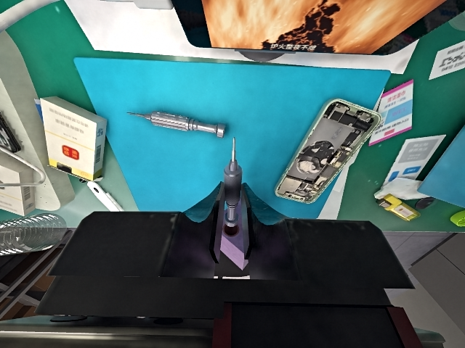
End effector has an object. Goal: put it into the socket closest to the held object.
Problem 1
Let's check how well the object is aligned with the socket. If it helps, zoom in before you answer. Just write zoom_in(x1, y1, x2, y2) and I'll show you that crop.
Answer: zoom_in(180, 150, 280, 250)
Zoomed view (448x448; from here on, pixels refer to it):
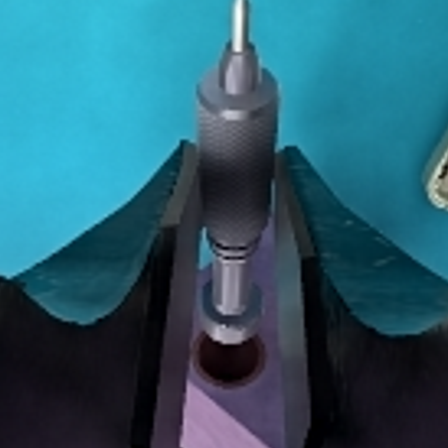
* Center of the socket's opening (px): [228, 354]
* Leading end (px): [230, 315]
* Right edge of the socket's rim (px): [259, 356]
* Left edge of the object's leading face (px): [199, 314]
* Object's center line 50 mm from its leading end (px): [234, 198]
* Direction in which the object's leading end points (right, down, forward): [-0.02, 0.73, 0.68]
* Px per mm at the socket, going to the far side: 3.0
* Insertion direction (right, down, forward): [-0.04, 0.83, 0.56]
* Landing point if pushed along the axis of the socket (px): [228, 355]
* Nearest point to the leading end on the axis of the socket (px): [230, 314]
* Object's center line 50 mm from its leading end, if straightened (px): [238, 174]
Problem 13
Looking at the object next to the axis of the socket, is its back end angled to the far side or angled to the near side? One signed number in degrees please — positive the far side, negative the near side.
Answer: -9
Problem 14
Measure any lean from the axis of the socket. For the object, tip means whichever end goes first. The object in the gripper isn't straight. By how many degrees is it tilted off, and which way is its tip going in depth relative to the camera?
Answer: 9°, tip away from the camera
